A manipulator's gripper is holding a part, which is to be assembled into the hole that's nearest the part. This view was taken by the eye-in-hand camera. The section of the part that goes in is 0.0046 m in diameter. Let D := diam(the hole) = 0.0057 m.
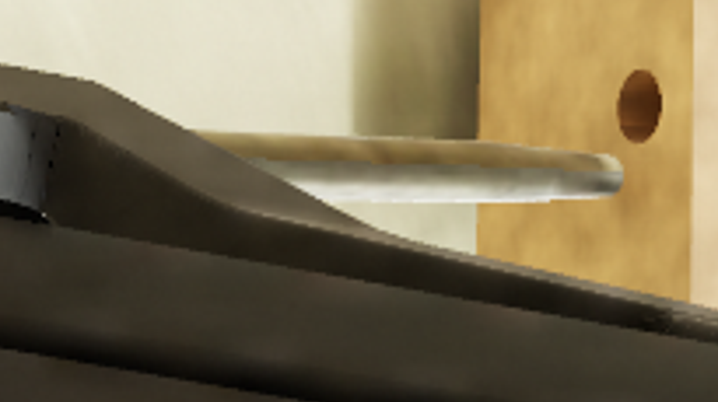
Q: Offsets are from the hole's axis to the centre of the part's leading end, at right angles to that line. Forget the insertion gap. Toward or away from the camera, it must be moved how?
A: Toward the camera
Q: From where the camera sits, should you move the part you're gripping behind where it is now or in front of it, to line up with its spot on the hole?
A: In front
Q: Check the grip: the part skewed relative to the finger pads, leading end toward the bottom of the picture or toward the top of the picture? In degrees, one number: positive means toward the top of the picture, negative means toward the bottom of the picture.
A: 0
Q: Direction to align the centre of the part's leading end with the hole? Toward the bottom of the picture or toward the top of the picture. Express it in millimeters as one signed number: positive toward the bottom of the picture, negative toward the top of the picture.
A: -6
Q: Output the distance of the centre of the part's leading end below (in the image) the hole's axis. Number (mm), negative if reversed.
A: 6
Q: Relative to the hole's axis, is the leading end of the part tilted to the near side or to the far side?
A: far side
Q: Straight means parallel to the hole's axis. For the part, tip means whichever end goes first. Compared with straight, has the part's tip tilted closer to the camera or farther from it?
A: Farther from the camera.
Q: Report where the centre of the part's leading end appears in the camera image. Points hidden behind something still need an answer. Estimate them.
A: (608, 175)
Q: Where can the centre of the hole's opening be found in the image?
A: (639, 106)
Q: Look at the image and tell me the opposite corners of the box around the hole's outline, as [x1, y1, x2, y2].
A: [617, 68, 661, 143]
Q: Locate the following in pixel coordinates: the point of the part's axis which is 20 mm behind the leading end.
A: (399, 169)
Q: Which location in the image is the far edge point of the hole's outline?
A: (617, 105)
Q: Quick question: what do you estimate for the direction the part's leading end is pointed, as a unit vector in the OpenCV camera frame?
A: [0.90, 0.04, 0.42]
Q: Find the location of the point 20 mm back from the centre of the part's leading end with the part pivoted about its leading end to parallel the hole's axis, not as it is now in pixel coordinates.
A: (373, 163)
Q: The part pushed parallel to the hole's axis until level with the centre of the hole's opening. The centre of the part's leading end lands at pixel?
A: (617, 176)
